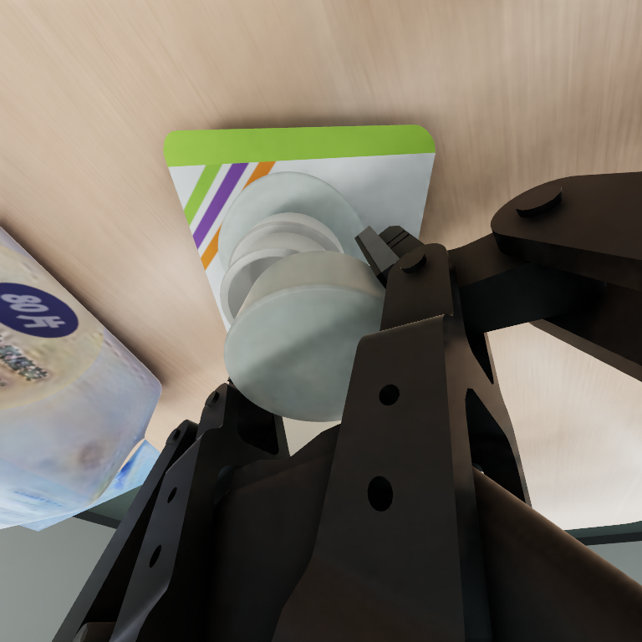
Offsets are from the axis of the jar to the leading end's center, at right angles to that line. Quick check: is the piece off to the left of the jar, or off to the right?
It's off to the right.
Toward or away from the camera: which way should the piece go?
Toward the camera
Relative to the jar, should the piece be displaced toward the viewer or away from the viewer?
Toward the viewer
